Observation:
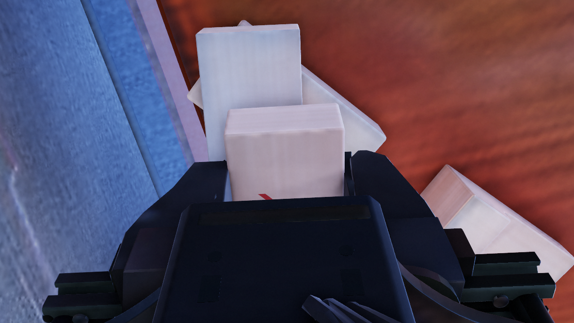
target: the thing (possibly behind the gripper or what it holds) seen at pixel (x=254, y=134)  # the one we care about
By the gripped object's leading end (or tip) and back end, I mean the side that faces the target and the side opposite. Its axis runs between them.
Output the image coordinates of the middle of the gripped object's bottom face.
x=288, y=197
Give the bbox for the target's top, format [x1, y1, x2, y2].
[193, 27, 307, 228]
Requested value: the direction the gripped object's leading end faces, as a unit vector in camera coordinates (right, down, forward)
[-0.02, -0.51, 0.86]
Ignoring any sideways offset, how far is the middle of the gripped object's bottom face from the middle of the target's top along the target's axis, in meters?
0.0081 m
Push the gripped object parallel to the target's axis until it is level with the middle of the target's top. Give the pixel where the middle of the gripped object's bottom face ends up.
x=288, y=186
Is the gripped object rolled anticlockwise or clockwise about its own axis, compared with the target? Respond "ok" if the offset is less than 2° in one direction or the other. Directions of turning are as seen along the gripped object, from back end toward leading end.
ok
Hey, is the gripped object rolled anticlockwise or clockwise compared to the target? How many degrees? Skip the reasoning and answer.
Anticlockwise, 1°
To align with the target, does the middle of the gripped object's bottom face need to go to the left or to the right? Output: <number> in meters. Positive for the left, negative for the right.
0.0105
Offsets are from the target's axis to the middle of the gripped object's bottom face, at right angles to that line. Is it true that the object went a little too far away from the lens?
Yes
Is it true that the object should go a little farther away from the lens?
No
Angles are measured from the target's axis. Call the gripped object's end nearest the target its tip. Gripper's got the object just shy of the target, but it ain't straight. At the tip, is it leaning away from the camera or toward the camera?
Toward
